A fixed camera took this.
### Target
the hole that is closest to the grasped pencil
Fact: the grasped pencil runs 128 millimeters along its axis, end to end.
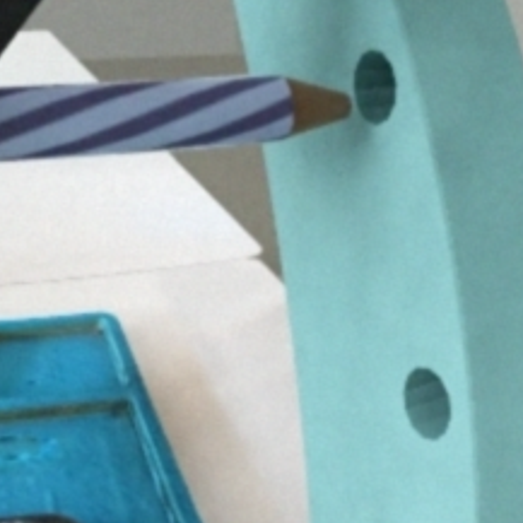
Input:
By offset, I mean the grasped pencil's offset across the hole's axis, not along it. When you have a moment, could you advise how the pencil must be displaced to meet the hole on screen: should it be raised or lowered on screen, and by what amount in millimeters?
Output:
Raised, 1.8 mm
